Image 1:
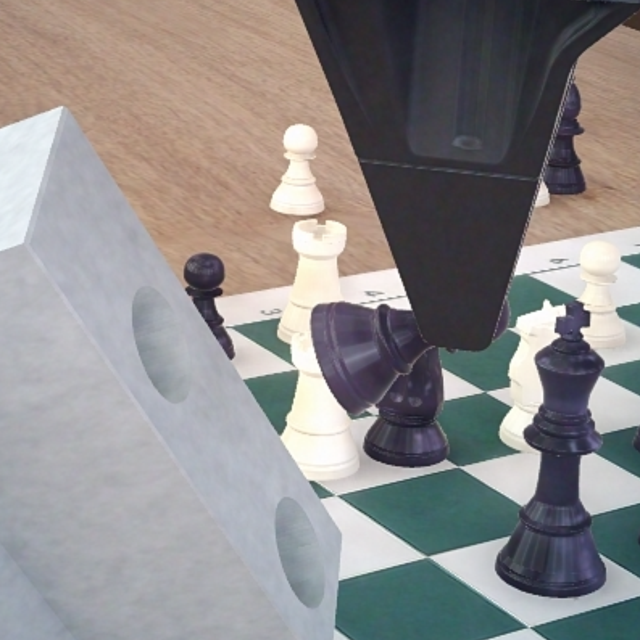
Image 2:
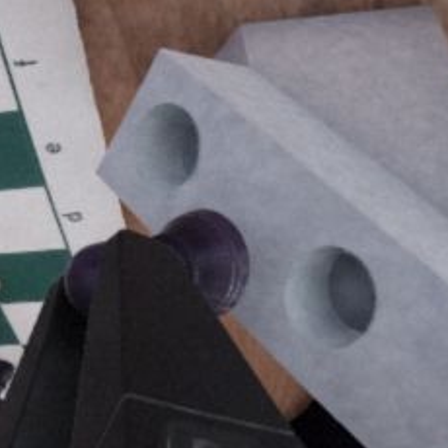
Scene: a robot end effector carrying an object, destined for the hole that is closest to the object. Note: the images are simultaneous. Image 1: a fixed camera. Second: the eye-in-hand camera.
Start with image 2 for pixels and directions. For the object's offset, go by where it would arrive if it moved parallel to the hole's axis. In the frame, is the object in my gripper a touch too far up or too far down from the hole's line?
up
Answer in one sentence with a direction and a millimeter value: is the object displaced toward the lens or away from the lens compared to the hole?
It is displaced 9 mm away from the lens.
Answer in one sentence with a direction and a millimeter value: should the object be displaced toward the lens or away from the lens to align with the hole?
It should be displaced 9 mm toward the lens.
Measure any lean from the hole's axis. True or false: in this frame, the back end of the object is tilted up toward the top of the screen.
False
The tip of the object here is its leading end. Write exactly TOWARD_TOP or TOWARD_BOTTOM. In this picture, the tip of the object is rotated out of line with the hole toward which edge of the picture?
TOWARD_TOP
